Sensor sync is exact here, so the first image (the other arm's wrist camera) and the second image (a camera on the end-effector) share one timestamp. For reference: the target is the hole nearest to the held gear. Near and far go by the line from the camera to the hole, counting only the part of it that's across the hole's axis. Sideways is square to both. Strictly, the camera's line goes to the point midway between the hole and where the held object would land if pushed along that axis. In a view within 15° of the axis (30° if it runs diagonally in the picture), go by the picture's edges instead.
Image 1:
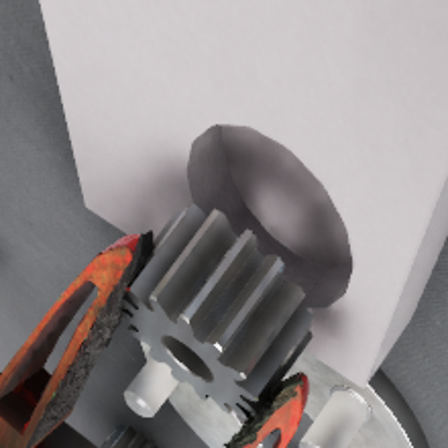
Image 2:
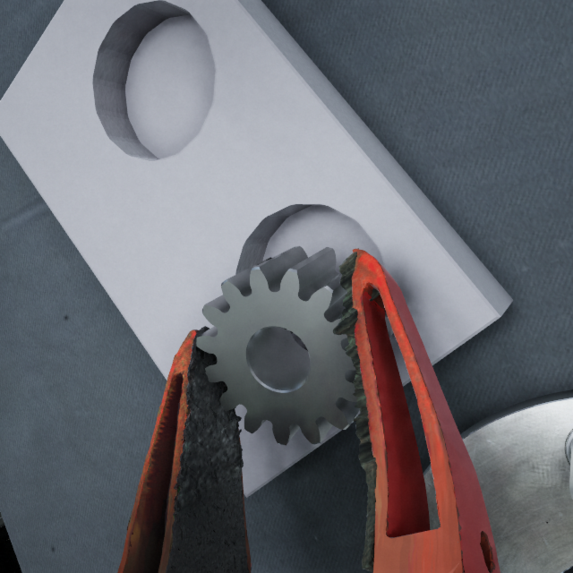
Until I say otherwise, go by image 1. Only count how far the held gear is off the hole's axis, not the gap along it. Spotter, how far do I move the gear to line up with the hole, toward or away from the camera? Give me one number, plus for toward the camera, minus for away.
+10.0 mm
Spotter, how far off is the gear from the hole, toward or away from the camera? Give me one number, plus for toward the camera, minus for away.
-10.0 mm
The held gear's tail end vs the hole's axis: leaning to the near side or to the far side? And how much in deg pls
far side, 8 degrees
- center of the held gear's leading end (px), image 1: (245, 279)
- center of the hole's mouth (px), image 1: (269, 226)
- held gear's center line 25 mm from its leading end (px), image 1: (187, 358)
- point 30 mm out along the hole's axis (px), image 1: (199, 318)
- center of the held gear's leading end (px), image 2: (316, 325)
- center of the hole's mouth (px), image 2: (307, 287)
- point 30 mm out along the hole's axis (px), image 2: (253, 304)
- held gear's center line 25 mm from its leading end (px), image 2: (278, 359)
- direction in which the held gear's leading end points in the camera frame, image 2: [0.38, -0.25, 0.89]
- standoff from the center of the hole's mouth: 8.2 mm
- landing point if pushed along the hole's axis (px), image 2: (328, 319)
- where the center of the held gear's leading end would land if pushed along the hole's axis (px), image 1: (263, 256)
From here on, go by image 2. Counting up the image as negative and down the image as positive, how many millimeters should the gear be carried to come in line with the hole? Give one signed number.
-10.2 mm
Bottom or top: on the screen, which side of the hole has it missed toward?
bottom
